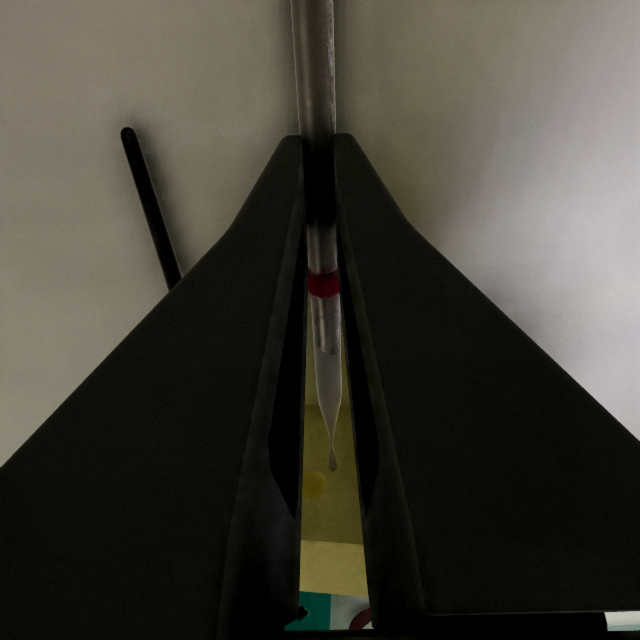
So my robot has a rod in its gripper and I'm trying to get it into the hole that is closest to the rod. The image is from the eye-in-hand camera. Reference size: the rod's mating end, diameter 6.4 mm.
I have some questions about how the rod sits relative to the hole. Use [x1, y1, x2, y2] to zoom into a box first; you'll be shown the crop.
[250, 410, 390, 550]
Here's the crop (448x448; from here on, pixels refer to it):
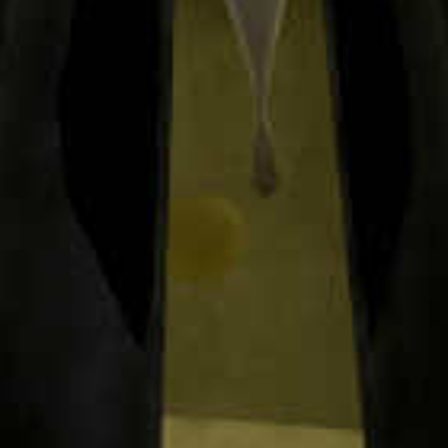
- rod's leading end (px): (265, 195)
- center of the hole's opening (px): (198, 236)
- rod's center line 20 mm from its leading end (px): (259, 60)
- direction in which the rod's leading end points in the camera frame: [0.04, 0.77, 0.64]
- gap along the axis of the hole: 2 mm
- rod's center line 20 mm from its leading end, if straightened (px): (262, 83)

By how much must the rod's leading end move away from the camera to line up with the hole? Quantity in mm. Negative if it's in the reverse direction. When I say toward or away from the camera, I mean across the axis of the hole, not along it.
-3

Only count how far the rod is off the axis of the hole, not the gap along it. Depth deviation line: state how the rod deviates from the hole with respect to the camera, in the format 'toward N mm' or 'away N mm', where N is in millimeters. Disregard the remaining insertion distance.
away 3 mm

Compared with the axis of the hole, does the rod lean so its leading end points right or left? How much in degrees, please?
0°

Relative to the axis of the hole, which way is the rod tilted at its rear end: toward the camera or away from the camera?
away

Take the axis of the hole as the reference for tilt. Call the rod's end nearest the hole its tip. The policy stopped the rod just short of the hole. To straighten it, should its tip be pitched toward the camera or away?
Its tip should be pitched away from the camera.
